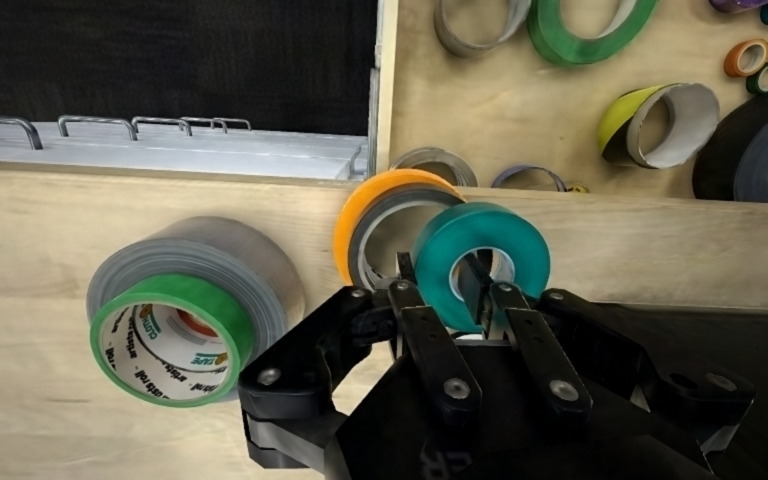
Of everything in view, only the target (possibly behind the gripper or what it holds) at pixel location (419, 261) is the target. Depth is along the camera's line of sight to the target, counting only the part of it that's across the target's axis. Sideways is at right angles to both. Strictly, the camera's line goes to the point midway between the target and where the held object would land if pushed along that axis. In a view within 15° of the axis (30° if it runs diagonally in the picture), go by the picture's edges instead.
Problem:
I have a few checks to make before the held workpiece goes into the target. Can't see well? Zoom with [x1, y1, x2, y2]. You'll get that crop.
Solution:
[290, 30, 670, 410]
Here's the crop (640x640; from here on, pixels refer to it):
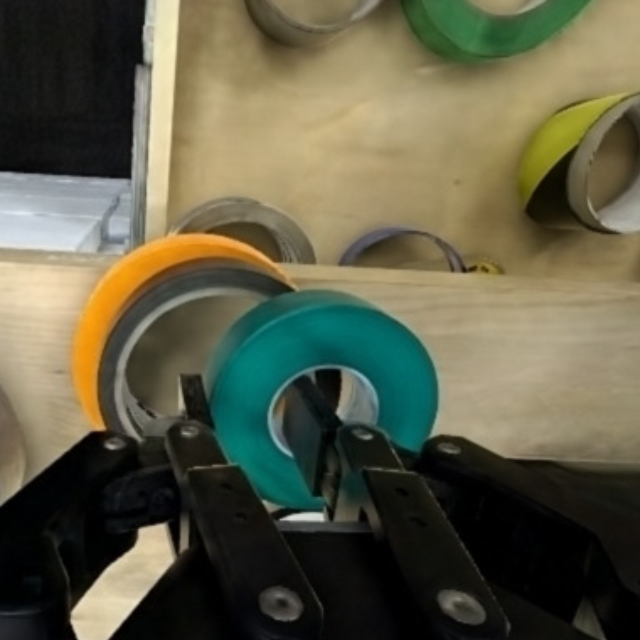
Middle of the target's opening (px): (218, 390)
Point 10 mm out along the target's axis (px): (221, 401)
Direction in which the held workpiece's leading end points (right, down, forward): [-0.01, -0.36, 0.93]
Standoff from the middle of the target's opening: 15.9 mm
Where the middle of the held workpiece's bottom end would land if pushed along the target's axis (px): (294, 371)
